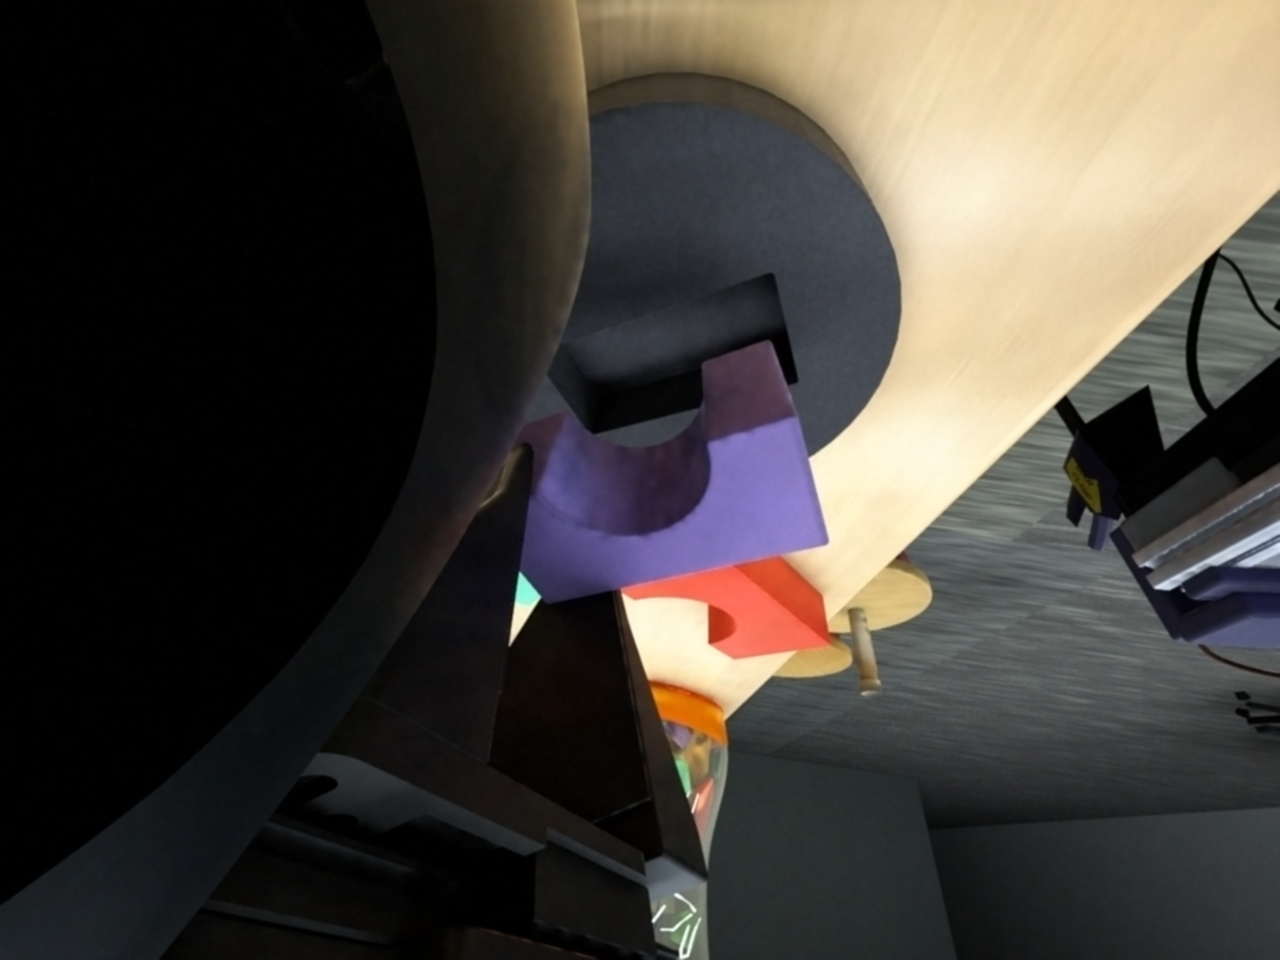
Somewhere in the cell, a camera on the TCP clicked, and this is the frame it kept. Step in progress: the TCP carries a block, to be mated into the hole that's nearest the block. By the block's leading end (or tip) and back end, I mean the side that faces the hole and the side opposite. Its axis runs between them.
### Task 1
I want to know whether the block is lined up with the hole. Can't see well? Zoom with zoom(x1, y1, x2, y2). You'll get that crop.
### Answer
zoom(460, 190, 910, 640)
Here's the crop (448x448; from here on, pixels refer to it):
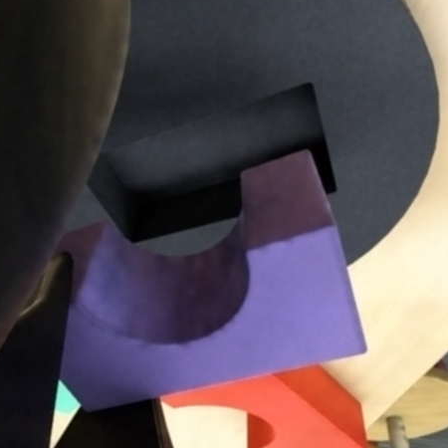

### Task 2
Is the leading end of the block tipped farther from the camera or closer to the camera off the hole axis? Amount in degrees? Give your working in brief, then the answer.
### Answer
If it were straight, the block would be seen about 47° from end-on
It's seen about 33° from end-on
Its back end leans 47 - 33 = 14° closer to the camera, so its leading end points farther from the camera
=> farther, 14°

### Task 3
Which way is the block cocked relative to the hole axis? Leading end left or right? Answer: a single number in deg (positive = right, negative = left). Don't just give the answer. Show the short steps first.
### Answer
Leading end at (195, 248)
30 mm back along its center line: (188, 316)
If it were straight, that would be at (186, 334)
The difference has a component of 0.0 px right
At about 4.06 px/mm, that's 0.0 / 4.06 = 0.0 mm
Its back end leans asin(0.0 / 30) = 0° that way
=> 0

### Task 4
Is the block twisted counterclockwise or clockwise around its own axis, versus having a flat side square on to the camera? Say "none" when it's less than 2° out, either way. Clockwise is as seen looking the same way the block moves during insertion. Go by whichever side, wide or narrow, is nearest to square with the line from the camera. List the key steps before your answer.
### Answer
Across its leading end, its midline runs from (85, 282) to (325, 208)
Square to the camera, that would run from (68, 235) to (323, 260)
So it's rolled about 27° counterclockwise
=> counterclockwise
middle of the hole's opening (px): (204, 177)
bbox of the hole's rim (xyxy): [71, 80, 337, 244]
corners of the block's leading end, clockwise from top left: (54, 236), (309, 147), (338, 260), (112, 322)
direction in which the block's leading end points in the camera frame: [0.08, -0.62, 0.78]

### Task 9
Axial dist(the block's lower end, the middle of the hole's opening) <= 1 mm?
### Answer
no
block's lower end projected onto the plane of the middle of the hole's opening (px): (202, 177)
